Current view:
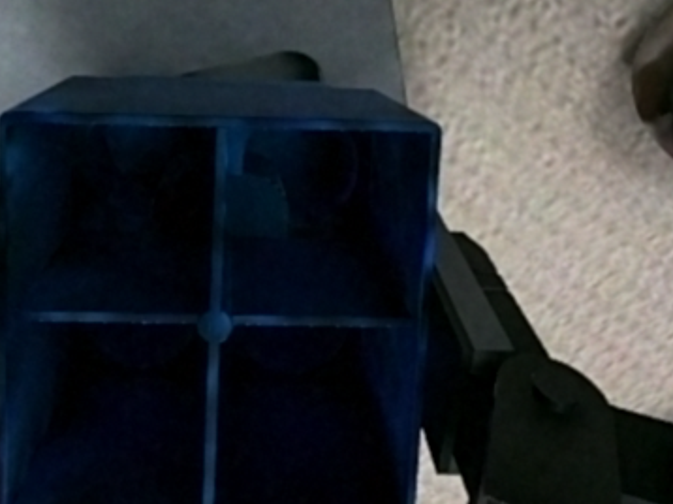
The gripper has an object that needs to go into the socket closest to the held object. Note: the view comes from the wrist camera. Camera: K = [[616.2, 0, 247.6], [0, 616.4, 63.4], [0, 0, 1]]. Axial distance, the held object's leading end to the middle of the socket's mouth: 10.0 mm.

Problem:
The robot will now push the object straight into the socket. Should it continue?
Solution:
Not yet. Swing the object's tail end 16.1 degrees away from the camera, pivoting on its leading end. Twist it 15.7 degrees counterclockwise, as seen from its tail end. Then slide it straight in.
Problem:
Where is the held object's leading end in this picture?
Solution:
[220, 206]
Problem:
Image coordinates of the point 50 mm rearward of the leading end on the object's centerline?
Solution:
[215, 309]
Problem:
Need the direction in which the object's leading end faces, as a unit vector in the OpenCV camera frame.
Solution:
[-0.03, -0.09, 1.00]
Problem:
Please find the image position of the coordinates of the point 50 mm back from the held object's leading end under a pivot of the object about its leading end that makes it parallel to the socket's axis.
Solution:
[217, 386]
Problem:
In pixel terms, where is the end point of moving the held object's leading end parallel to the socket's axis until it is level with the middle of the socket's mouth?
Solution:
[221, 182]
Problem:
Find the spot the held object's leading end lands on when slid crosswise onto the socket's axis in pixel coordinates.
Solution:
[221, 205]
